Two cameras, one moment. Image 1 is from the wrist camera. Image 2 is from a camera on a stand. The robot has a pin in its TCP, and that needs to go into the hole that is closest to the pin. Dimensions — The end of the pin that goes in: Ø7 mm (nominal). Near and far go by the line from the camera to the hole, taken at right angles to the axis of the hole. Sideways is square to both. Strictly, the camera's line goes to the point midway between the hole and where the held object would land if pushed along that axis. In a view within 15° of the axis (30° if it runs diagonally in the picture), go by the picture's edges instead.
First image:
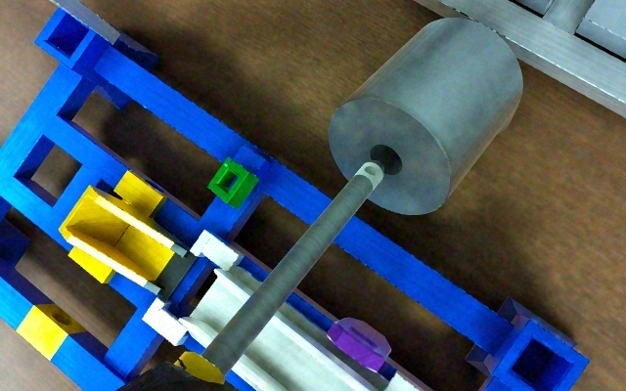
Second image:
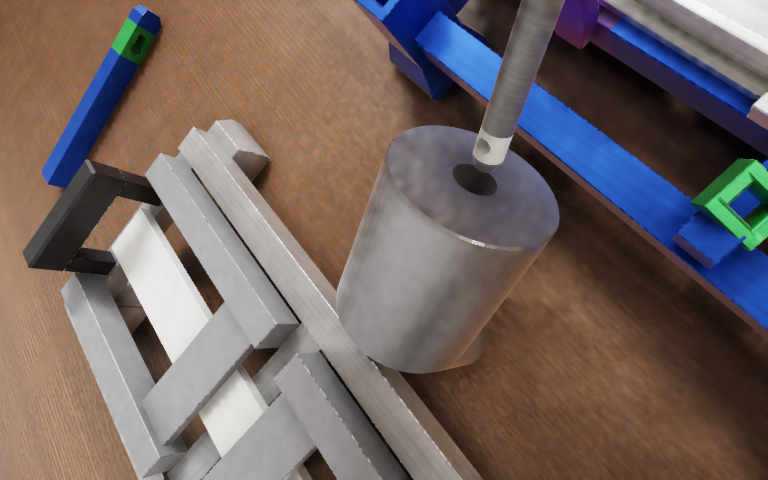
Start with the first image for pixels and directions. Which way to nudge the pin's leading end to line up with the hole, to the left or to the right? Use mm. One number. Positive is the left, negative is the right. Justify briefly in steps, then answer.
Leading end at [377, 166], hole at [386, 160]
Gap along the axis ≈ 4.1 mm
Pushed straight in, it lands at [384, 158]
Its miss has a component of 2.1 px to the left
Scale that way ≈ 3.29 px/mm
Offset = 2.1 / 3.29 = 0.6 mm
Final answer: -0.6
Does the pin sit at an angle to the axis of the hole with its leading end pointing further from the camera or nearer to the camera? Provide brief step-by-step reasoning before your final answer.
Leading end at [377, 166]
50 mm back along its center line: [292, 269]
If it were straight, that would be at [275, 277]
The difference has a component of 14.7 px nearer to the camera
At about 1.8 px/mm, that's 14.7 / 1.8 = 8.2 mm
Its tail end leans asin(8.2 / 50) = 9° that way, so its leading end points further from the camera
Final answer: Further
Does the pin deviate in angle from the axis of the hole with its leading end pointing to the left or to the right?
Left
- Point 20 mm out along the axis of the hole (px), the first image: [350, 199]
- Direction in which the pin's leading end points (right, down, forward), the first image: [0.49, -0.54, 0.68]
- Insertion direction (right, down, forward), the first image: [0.58, -0.60, 0.55]
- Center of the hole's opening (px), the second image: [475, 179]
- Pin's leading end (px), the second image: [484, 167]
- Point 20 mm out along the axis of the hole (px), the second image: [515, 105]
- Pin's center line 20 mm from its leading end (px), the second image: [512, 88]
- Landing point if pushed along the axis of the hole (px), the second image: [476, 181]
